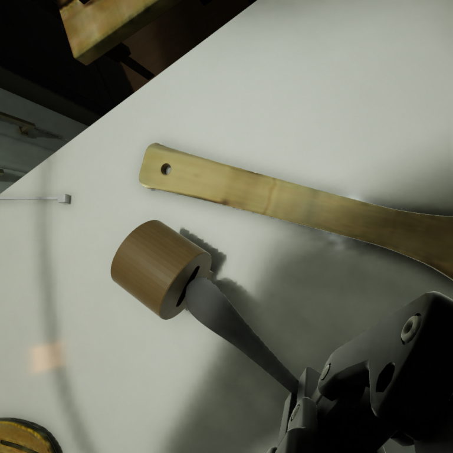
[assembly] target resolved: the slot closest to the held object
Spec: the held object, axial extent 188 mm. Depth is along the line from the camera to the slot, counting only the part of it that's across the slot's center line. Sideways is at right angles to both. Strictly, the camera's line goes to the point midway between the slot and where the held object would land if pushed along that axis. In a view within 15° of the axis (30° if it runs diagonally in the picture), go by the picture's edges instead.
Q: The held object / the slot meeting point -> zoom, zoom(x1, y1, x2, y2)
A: zoom(170, 230, 320, 380)
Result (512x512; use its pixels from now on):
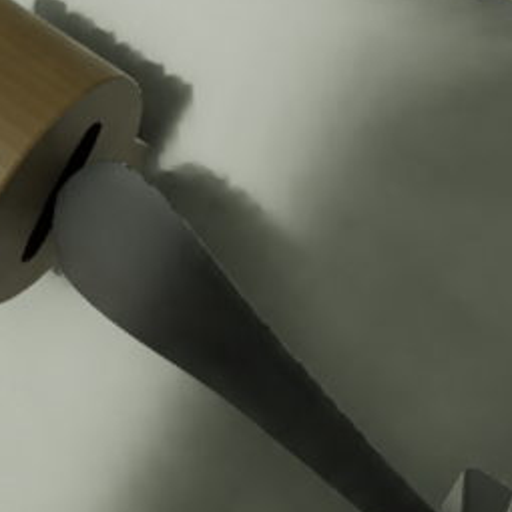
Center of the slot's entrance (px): (60, 193)
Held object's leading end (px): (62, 192)
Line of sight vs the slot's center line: 70°
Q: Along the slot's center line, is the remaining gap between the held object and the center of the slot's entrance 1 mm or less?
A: Yes
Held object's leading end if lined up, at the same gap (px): (61, 194)
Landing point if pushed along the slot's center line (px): (61, 191)
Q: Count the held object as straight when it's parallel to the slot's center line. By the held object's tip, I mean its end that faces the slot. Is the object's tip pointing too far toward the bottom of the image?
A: No
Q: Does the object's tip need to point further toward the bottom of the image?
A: Yes
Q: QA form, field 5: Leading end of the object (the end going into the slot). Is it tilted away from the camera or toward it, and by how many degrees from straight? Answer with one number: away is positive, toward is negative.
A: 17°
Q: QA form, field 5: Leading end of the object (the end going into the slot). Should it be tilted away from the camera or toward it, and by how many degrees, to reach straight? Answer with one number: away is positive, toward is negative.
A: -17°
